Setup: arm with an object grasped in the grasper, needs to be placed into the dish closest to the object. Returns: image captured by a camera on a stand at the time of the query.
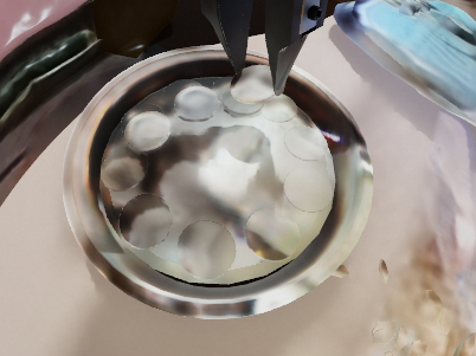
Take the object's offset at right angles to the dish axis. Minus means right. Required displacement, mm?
13 mm
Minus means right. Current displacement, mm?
-13 mm
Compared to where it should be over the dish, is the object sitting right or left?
right
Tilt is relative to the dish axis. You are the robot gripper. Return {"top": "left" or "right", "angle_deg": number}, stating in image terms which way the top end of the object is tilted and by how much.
{"top": "left", "angle_deg": 16}
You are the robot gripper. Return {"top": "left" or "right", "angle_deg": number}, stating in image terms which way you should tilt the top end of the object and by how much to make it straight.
{"top": "right", "angle_deg": 16}
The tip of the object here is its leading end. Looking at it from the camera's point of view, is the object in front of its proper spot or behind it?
behind
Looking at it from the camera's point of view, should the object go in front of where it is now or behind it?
front
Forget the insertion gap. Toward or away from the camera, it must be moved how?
Toward the camera
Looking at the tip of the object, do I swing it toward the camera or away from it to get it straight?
Toward
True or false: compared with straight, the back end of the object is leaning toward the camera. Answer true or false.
true
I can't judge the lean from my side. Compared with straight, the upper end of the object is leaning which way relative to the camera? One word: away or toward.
toward
